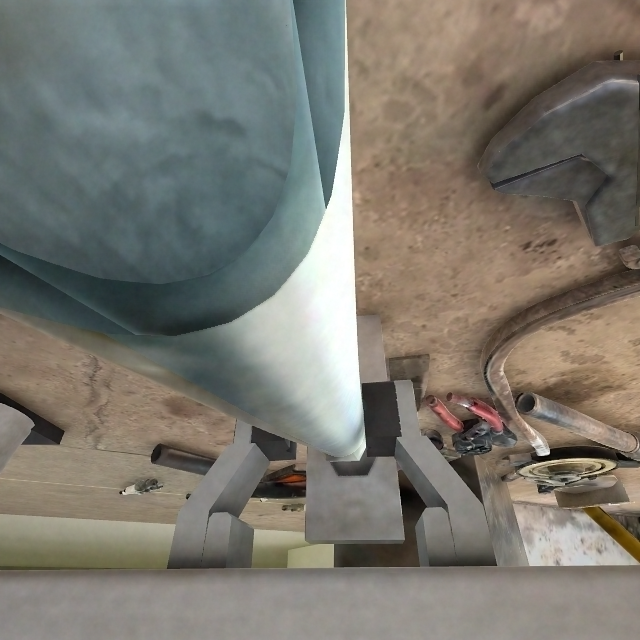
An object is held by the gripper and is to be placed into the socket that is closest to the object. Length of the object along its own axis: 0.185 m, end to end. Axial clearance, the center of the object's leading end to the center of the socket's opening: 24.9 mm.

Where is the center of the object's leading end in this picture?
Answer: [344, 435]
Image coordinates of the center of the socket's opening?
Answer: [351, 449]
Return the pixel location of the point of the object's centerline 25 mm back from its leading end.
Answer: [340, 430]
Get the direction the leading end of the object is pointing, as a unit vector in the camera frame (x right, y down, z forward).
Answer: [0.12, 0.37, 0.92]
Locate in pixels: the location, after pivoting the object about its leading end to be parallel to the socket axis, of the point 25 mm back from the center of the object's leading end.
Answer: [340, 416]
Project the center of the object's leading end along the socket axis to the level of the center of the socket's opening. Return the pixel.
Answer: [347, 450]
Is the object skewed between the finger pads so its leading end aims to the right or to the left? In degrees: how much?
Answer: 0°
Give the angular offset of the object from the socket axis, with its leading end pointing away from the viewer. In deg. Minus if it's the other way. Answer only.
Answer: 13
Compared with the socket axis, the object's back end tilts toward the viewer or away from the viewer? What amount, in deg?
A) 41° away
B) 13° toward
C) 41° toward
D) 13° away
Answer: B
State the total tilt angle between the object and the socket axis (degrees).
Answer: 13°
